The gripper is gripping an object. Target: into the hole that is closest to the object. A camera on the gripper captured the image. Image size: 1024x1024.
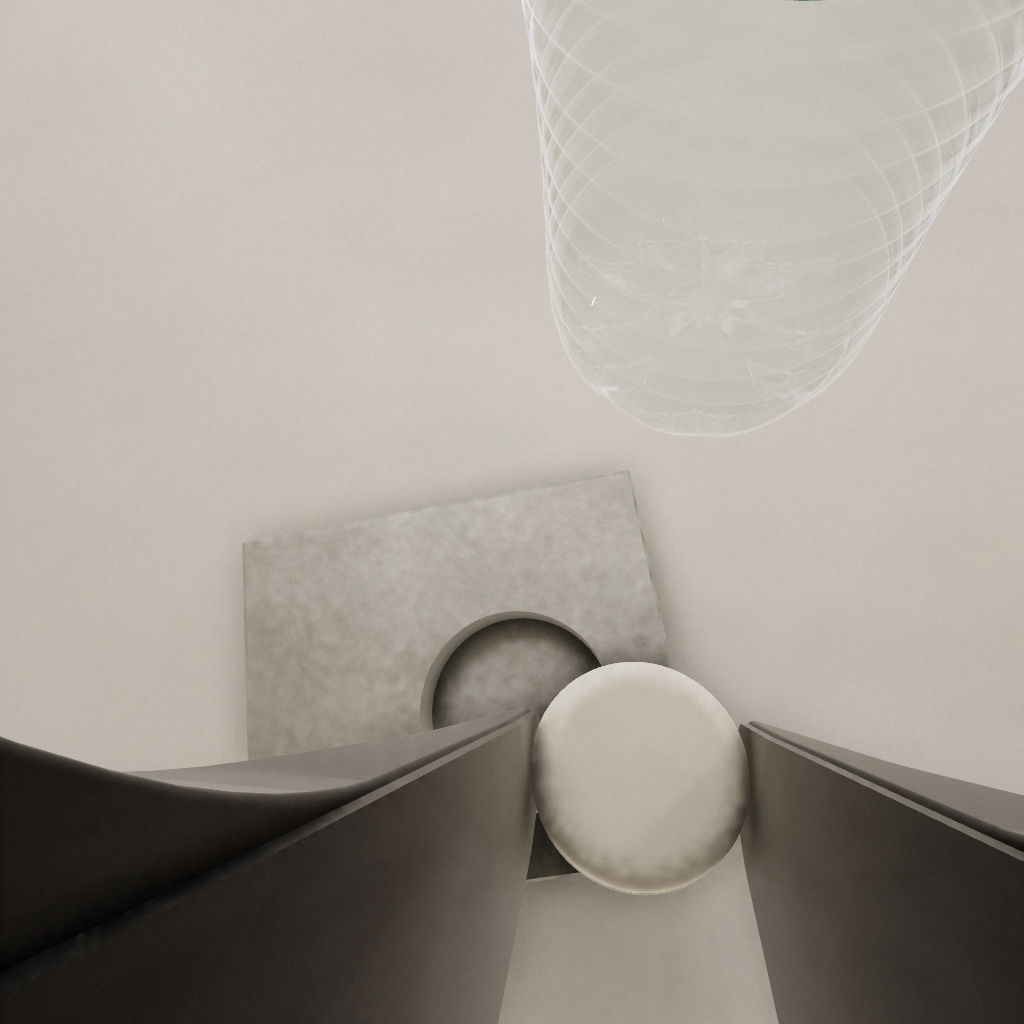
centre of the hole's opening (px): (515, 708)
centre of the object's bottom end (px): (635, 778)
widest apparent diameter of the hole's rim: 204 px
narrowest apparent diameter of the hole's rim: 193 px
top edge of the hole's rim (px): (515, 611)
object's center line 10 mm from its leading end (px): (637, 767)
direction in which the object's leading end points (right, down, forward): [0.13, 0.47, 0.87]
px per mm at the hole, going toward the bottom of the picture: 6.6
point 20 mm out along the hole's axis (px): (495, 704)
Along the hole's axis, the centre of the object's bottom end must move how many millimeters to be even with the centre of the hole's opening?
Unclear when looking along the axis: about 0 to 13 mm. A side view would settle it.
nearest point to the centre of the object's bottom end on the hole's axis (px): (509, 707)
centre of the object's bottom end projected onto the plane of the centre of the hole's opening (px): (634, 775)
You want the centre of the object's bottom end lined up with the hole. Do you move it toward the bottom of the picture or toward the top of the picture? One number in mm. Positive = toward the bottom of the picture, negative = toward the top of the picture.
-9.7
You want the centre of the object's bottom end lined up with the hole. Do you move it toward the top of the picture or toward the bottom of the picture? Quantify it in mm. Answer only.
9.7 mm up
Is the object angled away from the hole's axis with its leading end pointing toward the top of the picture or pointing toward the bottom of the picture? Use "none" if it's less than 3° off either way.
down
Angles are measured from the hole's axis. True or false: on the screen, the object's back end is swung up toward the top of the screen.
True
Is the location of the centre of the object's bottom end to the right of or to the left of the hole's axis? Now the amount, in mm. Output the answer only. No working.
17.9 mm right
